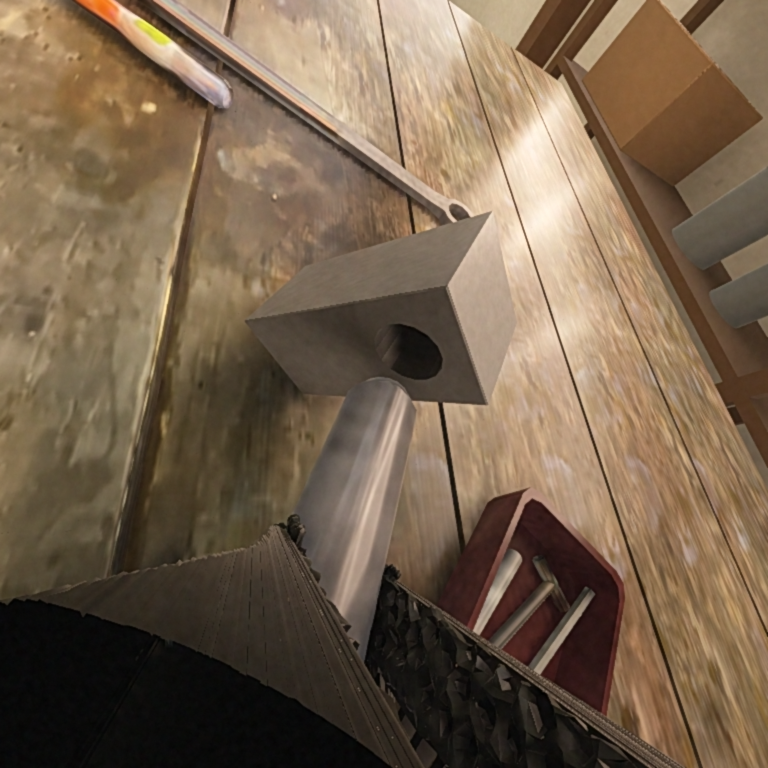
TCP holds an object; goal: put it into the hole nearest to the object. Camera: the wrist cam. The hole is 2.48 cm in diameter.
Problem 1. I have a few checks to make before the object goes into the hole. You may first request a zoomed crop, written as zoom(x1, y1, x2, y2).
zoom(120, 220, 560, 660)
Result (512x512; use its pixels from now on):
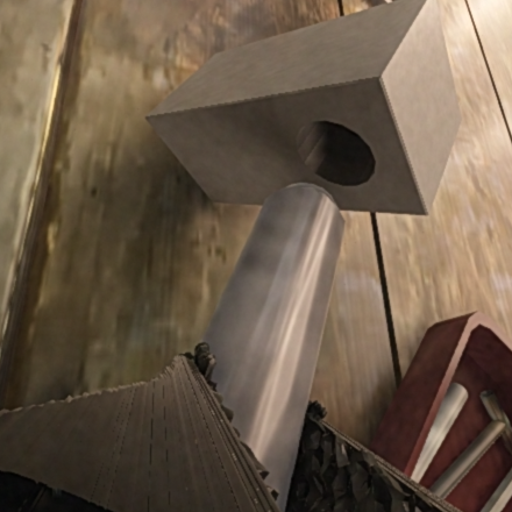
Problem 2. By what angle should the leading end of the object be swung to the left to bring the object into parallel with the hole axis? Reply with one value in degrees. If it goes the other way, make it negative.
-9
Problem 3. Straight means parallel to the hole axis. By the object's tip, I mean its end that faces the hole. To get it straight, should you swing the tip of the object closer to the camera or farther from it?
closer
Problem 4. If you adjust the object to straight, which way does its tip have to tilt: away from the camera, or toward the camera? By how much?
Toward the camera, 13 degrees
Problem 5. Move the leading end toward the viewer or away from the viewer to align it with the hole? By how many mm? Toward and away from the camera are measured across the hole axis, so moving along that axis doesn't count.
8.6 mm toward
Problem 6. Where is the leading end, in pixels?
(309, 201)
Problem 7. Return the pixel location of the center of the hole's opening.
(334, 155)
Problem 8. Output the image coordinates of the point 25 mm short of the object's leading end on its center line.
(286, 270)
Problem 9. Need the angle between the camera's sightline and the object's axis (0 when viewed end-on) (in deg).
45
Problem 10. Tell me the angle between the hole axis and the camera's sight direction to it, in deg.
50
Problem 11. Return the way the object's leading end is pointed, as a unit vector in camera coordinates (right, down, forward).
[0.23, -0.66, 0.72]
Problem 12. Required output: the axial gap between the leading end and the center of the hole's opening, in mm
12.7
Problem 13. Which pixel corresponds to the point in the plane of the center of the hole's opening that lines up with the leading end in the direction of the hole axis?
(326, 171)
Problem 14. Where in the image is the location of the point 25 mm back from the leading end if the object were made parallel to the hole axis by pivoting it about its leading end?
(266, 272)
